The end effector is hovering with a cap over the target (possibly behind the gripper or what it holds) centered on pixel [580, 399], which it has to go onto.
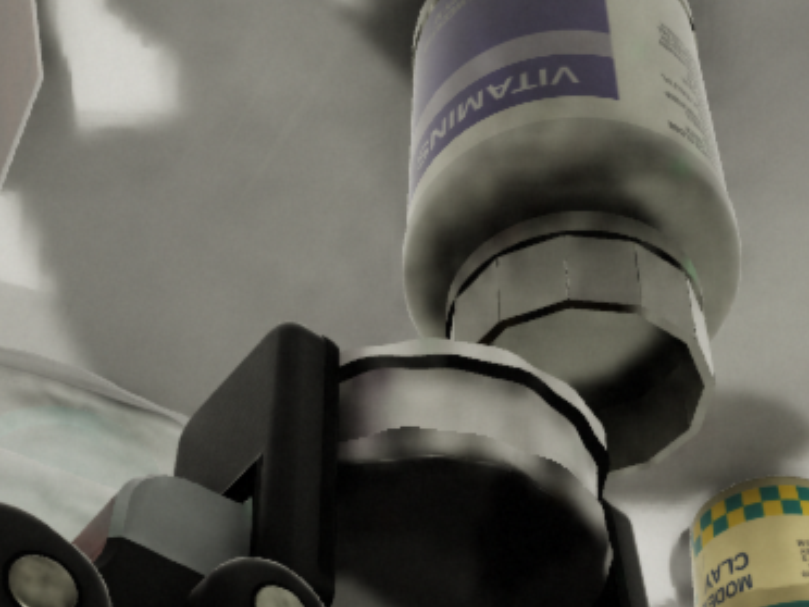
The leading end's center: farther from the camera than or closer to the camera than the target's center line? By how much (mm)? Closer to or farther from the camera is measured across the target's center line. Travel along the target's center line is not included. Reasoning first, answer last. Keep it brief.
Leading end at (430, 467), target at (580, 399)
Gap along the axis ≈ 19.0 mm
Pushed straight on, it lands at (432, 349)
Its miss has a component of 55.0 px closer to the camera
Scale that way ≈ 5.67 px/mm
Offset = 55.0 / 5.67 = 9.7 mm
Answer: Closer, 9.7 mm

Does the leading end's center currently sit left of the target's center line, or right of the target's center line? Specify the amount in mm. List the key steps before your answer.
Leading end at (430, 467), target at (580, 399)
Gap along the axis ≈ 19.0 mm
Pushed straight on, it lands at (432, 349)
Its miss has a component of 146.1 px left
Scale that way ≈ 8.03 px/mm
Offset = 146.1 / 8.03 = 18.2 mm
Answer: Left, 18.2 mm

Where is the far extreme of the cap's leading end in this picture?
(440, 572)

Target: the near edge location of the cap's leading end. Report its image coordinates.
(416, 337)

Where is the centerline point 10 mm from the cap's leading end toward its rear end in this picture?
(427, 537)

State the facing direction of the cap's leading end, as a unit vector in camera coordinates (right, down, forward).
[0.02, -0.75, 0.66]

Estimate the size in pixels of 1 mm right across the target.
7.9

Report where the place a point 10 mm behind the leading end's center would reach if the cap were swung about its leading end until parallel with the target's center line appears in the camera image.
(428, 537)
